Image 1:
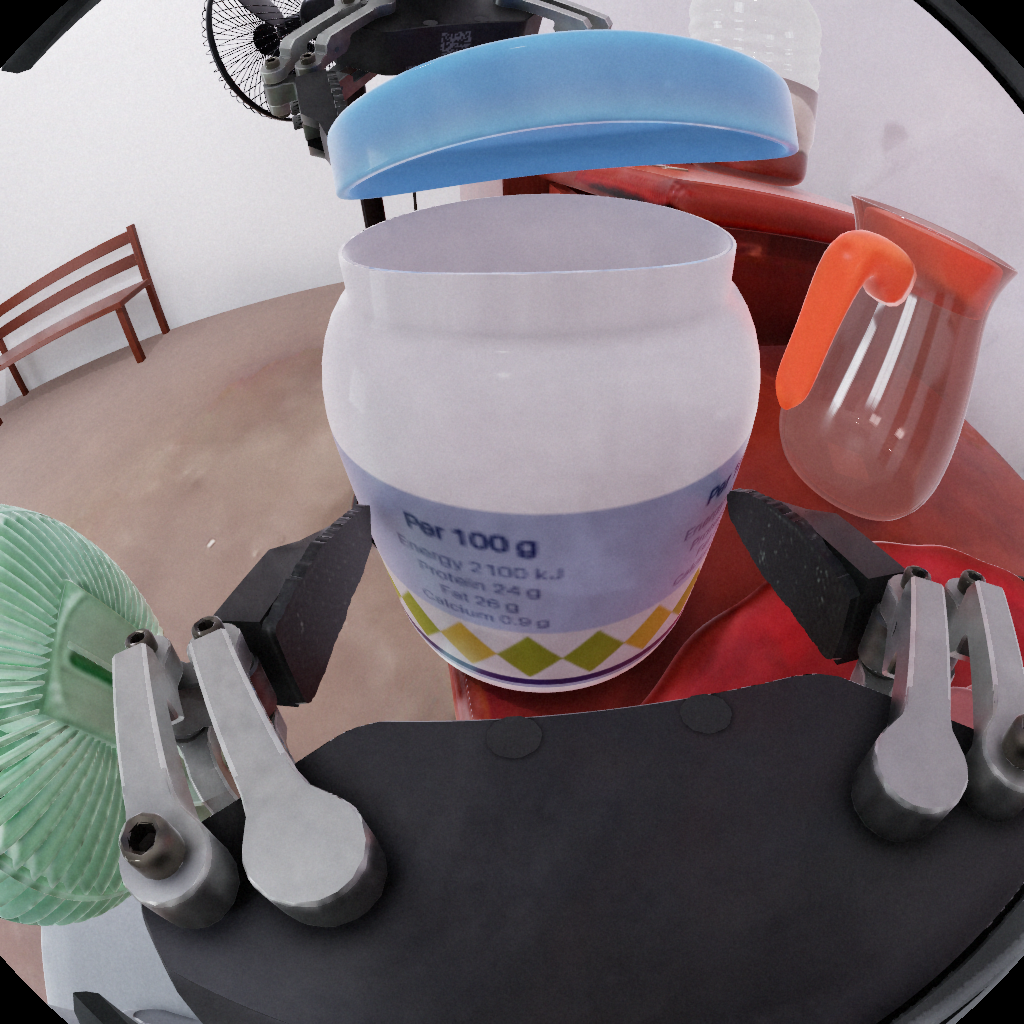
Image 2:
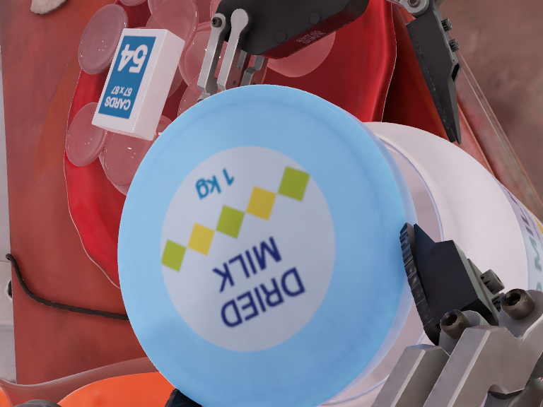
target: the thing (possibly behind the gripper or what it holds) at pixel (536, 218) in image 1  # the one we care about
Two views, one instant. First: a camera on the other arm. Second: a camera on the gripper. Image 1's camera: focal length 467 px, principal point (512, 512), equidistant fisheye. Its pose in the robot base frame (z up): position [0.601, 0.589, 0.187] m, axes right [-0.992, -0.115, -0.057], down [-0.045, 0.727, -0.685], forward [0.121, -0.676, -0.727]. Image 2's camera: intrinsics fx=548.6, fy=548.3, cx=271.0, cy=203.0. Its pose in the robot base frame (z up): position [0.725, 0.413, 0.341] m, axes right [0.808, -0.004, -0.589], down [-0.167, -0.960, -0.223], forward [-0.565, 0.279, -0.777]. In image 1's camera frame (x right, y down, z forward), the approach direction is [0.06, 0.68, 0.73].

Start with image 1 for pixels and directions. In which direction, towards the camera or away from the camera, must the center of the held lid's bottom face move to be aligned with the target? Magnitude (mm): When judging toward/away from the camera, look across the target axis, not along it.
3.0 mm away

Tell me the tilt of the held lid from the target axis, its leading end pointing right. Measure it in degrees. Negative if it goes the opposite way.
6

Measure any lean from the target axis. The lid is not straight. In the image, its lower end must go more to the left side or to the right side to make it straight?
left

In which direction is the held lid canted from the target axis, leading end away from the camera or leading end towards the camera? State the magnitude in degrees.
9° towards

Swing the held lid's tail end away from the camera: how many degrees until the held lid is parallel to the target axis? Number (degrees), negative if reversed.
-9
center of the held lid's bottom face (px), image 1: (565, 158)
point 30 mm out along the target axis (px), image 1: (531, 117)
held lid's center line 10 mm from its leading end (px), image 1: (560, 124)
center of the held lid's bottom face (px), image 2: (262, 247)
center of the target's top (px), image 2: (308, 259)
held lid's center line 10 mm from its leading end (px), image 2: (248, 247)
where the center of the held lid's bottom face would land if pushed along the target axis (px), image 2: (289, 255)
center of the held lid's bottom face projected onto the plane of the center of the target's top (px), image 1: (566, 220)
